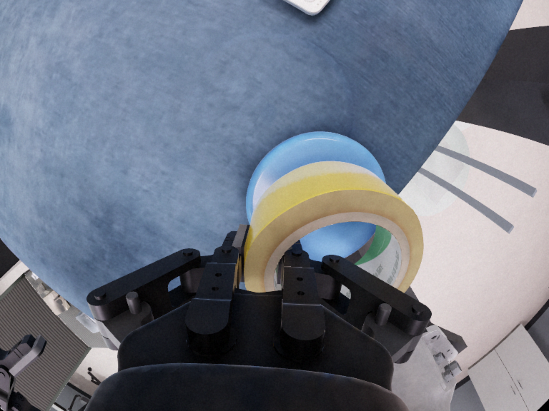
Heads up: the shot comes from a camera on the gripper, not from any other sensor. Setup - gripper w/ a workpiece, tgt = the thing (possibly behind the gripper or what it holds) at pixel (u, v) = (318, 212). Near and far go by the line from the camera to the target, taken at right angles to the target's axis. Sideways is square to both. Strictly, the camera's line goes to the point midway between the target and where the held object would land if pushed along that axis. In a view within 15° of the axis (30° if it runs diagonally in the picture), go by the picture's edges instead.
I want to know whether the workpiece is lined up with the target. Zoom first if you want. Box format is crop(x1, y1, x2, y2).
crop(240, 120, 450, 330)
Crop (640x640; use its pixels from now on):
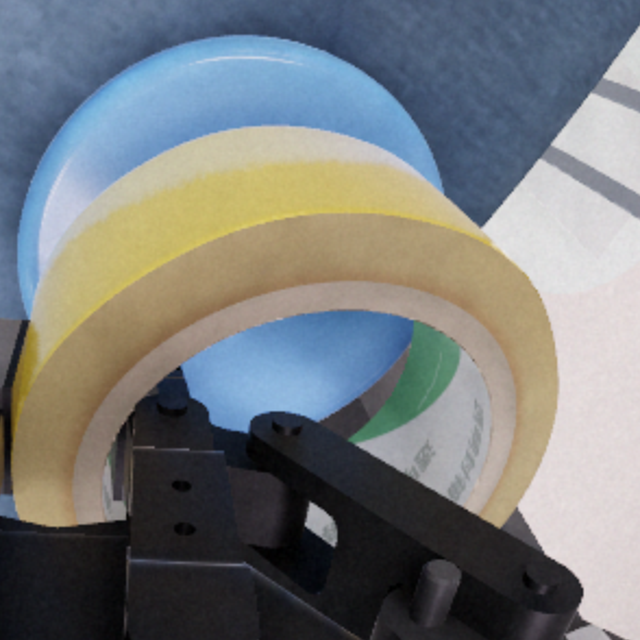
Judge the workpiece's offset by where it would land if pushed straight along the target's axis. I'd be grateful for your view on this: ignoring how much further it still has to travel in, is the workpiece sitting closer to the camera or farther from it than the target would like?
farther
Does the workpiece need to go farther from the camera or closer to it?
Closer to the camera, by 14.7 mm.
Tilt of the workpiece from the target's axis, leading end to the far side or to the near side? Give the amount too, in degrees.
Near side, 3°
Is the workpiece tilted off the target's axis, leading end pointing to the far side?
No
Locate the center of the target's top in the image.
(236, 282)
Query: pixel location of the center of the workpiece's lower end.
(260, 345)
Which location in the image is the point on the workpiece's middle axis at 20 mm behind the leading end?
(277, 395)
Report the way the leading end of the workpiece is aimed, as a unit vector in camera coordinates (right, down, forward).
[-0.01, -0.45, 0.89]
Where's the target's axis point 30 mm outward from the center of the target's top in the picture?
(259, 347)
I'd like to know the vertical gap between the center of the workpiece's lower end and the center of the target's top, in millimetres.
6.3 mm
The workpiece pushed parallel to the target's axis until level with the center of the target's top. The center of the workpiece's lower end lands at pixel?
(255, 332)
